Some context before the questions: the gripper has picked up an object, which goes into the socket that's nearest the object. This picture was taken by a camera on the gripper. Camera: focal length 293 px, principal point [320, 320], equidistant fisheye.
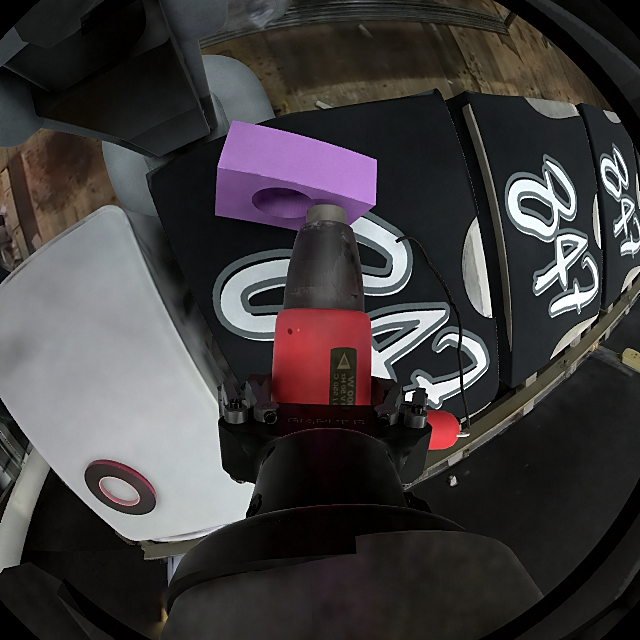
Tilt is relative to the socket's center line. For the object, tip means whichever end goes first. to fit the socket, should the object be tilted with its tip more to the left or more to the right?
right
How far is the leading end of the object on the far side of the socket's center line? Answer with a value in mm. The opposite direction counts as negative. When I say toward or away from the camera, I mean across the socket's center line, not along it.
-5.0
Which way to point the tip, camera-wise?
Away from the camera.
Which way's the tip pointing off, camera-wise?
Toward the camera.
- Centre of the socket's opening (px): [283, 204]
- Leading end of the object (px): [326, 212]
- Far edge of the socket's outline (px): [283, 217]
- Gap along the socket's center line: 5.5 mm
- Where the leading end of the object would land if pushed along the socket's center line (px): [327, 206]
